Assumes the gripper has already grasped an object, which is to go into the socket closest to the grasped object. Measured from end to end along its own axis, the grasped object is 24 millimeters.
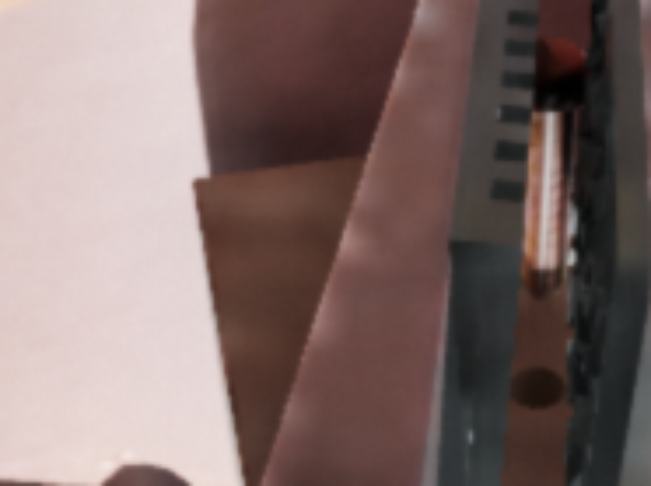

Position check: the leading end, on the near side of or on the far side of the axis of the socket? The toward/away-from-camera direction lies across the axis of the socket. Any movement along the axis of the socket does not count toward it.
Near side
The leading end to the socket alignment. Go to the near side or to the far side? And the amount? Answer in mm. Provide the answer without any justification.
2 mm to the far side
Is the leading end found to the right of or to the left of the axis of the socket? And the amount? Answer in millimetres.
0 mm
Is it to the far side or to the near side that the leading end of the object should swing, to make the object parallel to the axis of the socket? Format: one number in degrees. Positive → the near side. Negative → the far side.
+1.0
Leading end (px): (541, 292)
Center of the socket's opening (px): (537, 388)
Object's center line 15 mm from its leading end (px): (547, 152)
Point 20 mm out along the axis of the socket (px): (545, 217)
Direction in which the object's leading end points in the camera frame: [-0.02, 0.76, 0.65]
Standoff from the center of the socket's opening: 13 mm
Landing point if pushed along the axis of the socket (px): (536, 402)
